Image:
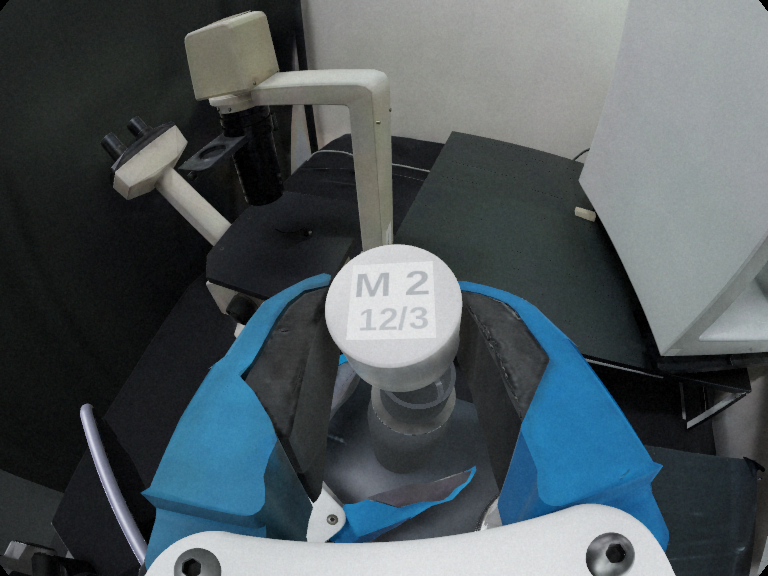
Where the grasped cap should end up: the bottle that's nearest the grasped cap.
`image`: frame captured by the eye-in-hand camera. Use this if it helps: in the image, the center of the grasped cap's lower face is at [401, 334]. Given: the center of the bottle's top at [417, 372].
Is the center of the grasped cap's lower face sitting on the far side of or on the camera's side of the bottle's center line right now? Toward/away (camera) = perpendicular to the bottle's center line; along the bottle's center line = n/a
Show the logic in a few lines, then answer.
Lower end at [401, 334], bottle at [417, 372]
Gap along the axis ≈ 36.5 mm
Pushed straight on, it lands at [398, 376]
Its miss has a component of 6.6 px towards the camera
Scale that way ≈ 2.0 px/mm
Offset = 6.6 / 2.0 = 3.3 mm
=> Camera's side

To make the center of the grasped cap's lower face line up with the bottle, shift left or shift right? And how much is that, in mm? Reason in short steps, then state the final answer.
Lower end at [401, 334], bottle at [417, 372]
Gap along the axis ≈ 36.5 mm
Pushed straight on, it lands at [398, 376]
Its miss has a component of 19.1 px left
Scale that way ≈ 2.22 px/mm
Offset = 19.1 / 2.22 = 8.6 mm
=> 8.6 mm right

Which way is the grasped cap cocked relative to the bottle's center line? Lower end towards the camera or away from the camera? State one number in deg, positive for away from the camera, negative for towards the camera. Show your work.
If it were straight, the grasped cap would be seen about 32° from end-on
It's seen about 22° from end-on
Its back end leans 32 - 22 = 10° towards the camera, so its lower end points away from the camera
=> 10

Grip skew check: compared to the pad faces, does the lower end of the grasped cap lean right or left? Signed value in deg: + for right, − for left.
2

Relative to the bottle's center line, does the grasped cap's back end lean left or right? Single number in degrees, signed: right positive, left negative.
-6

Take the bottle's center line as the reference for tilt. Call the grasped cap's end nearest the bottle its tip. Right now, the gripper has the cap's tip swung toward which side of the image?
Right
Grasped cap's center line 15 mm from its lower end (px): [396, 316]
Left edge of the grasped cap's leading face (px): [345, 329]
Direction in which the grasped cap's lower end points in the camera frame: [0.15, 0.50, 0.86]
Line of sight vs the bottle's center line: 25 degrees
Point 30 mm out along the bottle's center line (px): [424, 339]
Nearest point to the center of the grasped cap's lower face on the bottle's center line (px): [426, 329]
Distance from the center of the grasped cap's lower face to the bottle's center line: 9.2 mm
